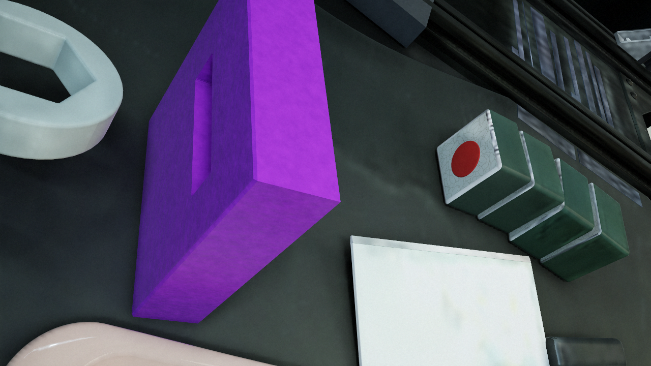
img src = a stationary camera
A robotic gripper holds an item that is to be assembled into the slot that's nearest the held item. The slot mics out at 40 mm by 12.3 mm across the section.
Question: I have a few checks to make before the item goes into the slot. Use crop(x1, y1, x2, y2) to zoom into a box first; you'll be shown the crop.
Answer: crop(0, 0, 350, 350)
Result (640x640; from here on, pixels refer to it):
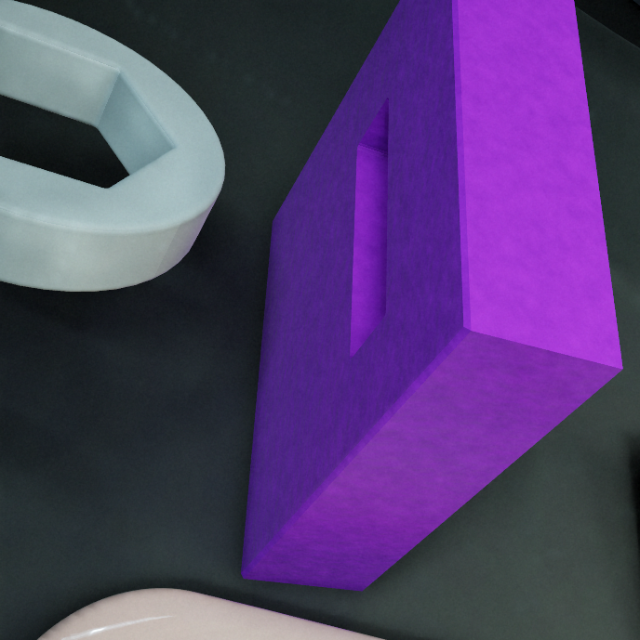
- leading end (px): (212, 195)
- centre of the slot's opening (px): (370, 222)
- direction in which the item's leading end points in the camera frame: [0.80, 0.26, 0.55]
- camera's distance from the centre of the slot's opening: 15.3 cm
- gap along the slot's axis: 23.7 mm
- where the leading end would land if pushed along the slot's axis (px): (395, 248)
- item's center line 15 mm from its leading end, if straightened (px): (76, 156)
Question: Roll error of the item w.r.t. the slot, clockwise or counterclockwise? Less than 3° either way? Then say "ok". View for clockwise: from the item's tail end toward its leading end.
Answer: counterclockwise
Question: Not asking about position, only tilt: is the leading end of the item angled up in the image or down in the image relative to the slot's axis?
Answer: down
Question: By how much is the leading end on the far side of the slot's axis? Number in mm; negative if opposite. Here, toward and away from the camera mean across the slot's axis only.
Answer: -14.1
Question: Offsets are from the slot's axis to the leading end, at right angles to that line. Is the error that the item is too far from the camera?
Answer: No
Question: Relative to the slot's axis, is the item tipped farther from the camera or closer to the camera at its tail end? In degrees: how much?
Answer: 3° closer
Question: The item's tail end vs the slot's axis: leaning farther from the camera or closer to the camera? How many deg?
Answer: 3° closer
